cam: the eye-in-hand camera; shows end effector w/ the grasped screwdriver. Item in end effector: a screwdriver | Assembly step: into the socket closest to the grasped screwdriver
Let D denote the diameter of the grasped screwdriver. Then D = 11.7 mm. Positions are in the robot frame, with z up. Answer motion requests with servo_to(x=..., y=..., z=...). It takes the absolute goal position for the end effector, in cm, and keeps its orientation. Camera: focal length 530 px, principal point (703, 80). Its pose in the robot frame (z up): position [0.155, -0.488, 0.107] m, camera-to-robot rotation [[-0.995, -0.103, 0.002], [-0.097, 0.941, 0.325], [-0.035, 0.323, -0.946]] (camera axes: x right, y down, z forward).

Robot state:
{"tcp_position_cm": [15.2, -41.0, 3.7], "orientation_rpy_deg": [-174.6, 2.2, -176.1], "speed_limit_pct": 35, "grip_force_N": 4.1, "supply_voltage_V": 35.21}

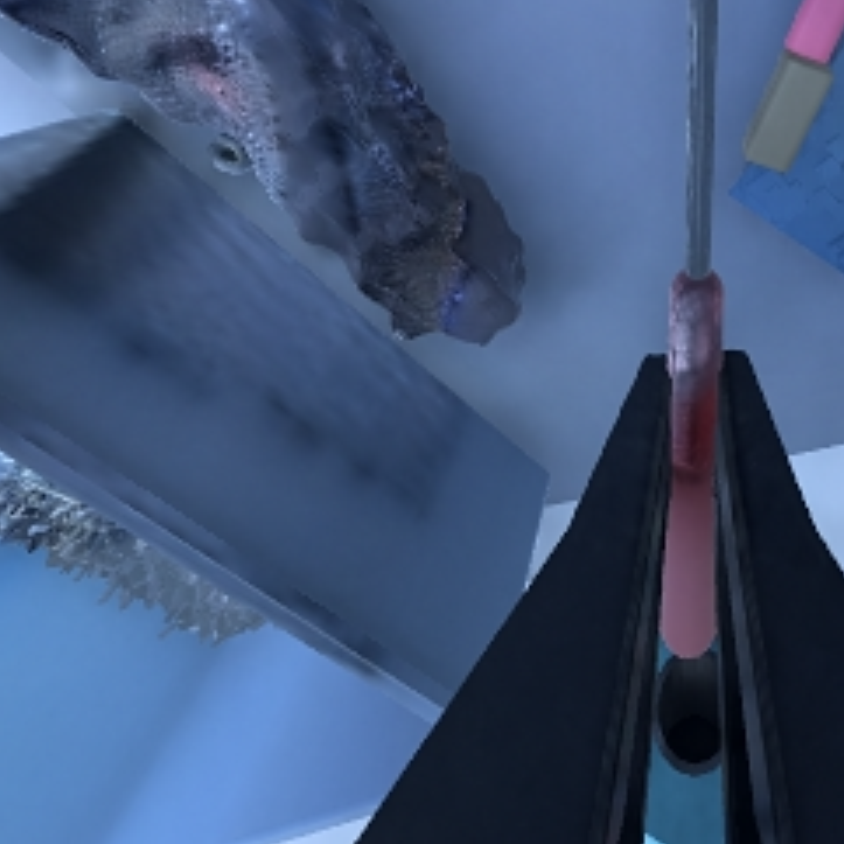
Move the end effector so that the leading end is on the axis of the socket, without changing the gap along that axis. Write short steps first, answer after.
Now at [15.2, -41.0, 3.7]
Move by [-0.2, 0.0, 0.2]
x: 15.2 - 0.2 = 15.0
y: -41.0 + 0.0 = -41.0
z: 3.7 + 0.2 = 3.9
So: servo_to(x=15.0, y=-41.0, z=3.9)
